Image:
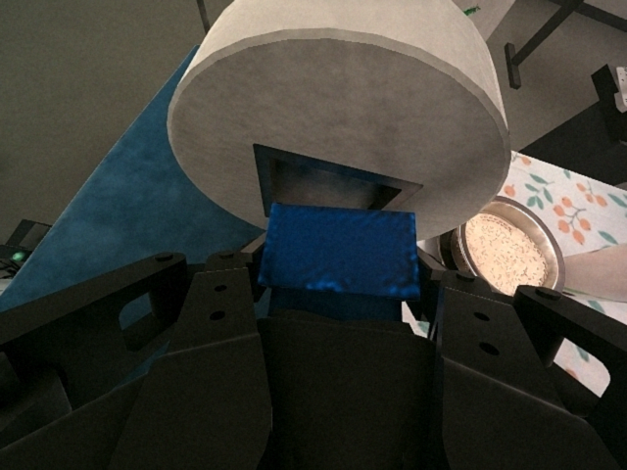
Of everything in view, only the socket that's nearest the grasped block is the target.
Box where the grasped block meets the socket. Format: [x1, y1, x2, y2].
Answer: [200, 70, 540, 410]
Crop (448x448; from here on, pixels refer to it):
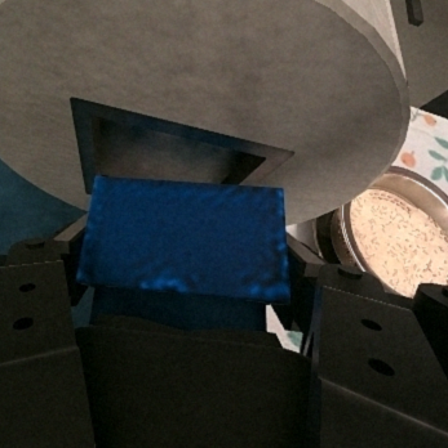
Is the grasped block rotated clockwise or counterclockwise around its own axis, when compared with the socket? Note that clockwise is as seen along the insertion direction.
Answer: Counterclockwise
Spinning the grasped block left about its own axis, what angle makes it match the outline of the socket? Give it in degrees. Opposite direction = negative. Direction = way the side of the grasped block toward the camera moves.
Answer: -12
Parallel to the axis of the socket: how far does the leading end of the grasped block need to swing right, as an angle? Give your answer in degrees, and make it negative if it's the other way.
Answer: 3
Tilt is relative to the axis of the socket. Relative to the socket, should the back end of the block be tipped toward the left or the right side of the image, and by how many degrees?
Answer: Toward the left side, 3 degrees
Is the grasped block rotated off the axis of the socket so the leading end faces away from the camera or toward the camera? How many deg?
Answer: Toward, 1°
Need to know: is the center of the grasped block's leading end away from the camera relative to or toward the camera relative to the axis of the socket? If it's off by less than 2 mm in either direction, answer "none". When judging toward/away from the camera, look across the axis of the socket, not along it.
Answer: none
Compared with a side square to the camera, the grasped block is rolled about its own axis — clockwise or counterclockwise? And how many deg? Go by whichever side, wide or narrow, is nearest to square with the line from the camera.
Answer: Clockwise, 2°
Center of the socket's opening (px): (163,178)
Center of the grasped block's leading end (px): (181,213)
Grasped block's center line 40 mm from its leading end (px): (174,307)
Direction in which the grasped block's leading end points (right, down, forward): [0.10, -0.94, 0.32]
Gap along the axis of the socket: 0.0161 m
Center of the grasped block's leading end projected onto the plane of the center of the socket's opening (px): (185,182)
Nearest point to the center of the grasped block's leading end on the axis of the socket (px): (158,210)
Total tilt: 4°
